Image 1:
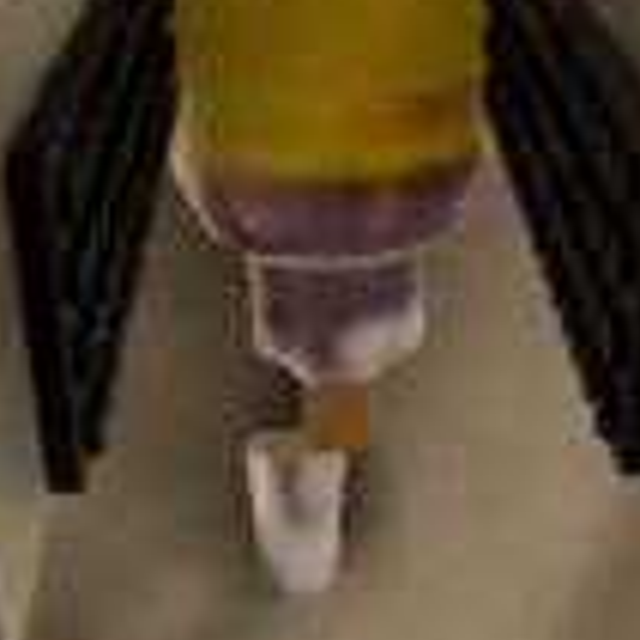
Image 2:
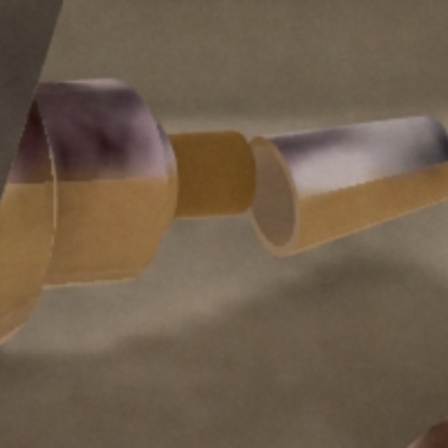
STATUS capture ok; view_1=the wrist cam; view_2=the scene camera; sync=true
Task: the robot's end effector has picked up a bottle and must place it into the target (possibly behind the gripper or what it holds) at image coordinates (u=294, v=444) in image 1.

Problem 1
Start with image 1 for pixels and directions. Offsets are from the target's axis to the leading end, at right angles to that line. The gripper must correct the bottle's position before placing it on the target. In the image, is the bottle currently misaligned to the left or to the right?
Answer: To the right

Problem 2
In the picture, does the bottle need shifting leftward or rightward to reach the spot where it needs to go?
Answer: It needs shifting leftward.

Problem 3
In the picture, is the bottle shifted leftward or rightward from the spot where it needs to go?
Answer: It's shifted rightward.

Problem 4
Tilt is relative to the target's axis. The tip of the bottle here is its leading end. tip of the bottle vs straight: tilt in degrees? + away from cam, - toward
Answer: +10°

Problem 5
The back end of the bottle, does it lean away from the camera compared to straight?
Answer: No
